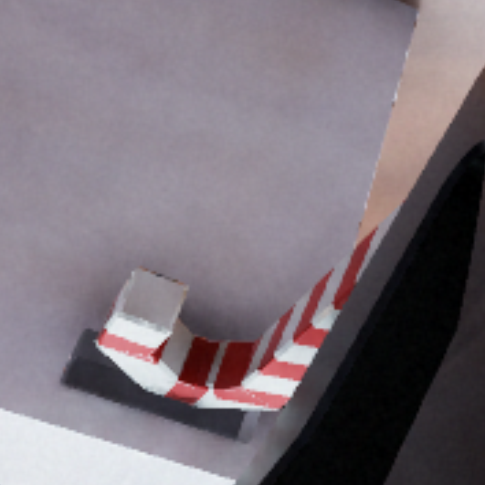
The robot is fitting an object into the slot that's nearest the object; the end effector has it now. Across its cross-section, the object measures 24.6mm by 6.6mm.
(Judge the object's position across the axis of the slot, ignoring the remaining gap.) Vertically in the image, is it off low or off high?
High
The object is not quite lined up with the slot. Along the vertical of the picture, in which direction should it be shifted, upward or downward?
Downward
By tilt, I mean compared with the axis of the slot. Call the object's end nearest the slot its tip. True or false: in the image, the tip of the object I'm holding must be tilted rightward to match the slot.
True
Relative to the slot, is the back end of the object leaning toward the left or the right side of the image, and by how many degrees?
Toward the right side, 3 degrees
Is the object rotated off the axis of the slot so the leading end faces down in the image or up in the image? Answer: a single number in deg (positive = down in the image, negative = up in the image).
-1
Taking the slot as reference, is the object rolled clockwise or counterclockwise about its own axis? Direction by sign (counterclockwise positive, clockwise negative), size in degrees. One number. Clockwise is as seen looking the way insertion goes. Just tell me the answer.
0
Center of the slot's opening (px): (167, 386)
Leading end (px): (179, 375)
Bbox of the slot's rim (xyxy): [57, 326, 267, 445]
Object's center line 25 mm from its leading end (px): (243, 308)
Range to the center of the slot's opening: 13.3 cm
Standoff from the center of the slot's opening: 0.10 cm
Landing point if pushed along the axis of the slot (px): (177, 377)
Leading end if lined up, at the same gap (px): (169, 384)
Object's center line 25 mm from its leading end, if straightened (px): (232, 303)
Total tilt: 3°
